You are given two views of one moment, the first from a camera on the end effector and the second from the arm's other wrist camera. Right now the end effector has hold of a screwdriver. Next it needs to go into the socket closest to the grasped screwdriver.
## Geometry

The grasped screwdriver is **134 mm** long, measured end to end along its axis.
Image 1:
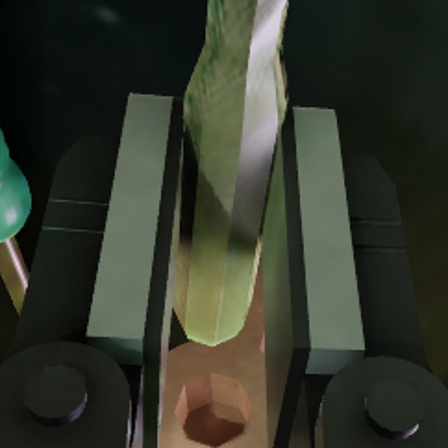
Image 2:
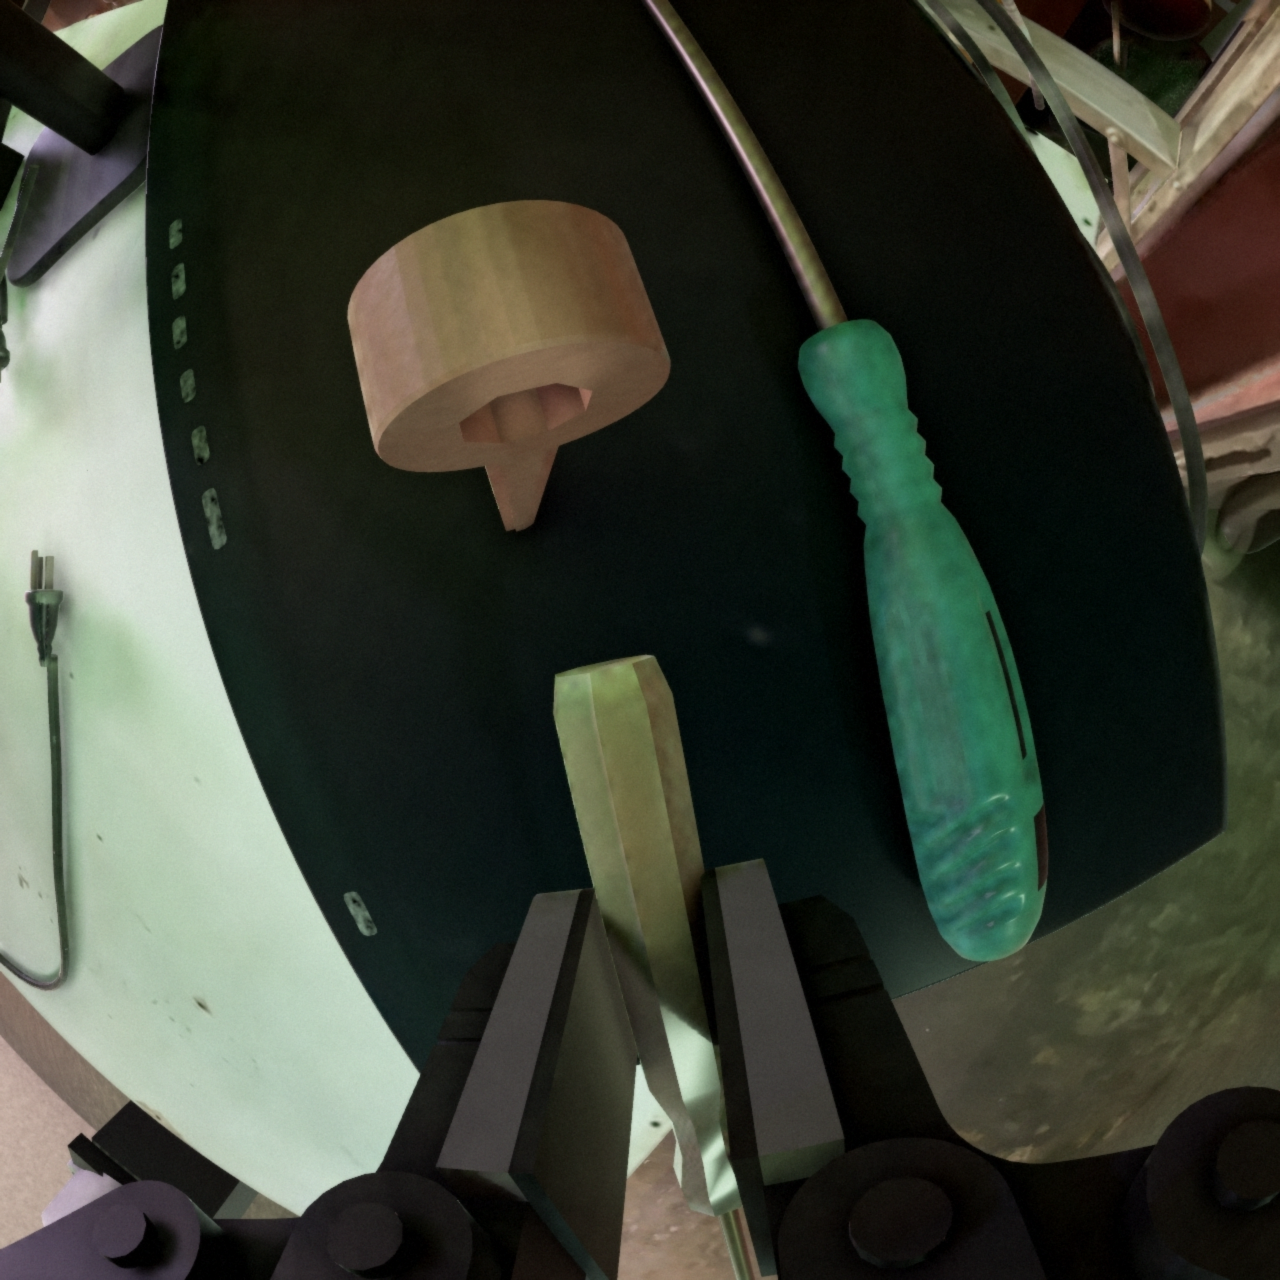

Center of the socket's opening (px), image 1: [213, 409]
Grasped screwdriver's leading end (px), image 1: [210, 314]
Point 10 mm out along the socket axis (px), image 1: [210, 381]
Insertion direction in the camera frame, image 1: [-0.03, 0.63, 0.78]
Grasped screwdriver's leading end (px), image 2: [603, 665]
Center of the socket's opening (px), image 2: [525, 415]
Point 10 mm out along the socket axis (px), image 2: [555, 516]
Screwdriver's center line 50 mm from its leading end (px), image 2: [694, 1073]
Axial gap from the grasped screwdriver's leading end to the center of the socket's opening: 24.4 mm
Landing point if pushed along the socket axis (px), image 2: [530, 426]
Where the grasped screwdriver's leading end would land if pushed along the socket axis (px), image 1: [216, 389]

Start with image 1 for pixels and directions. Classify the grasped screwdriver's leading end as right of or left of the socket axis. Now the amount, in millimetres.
Right, 0.8 mm

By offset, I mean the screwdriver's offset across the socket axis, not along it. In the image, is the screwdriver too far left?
No

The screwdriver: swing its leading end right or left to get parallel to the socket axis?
Right

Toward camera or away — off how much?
3.6 mm away from the camera.

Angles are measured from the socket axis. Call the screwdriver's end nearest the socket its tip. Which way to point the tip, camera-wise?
Toward the camera.

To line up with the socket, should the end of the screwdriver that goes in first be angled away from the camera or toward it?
toward

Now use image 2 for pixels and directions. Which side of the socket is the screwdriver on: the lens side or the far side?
the far side

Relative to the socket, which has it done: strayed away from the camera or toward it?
away
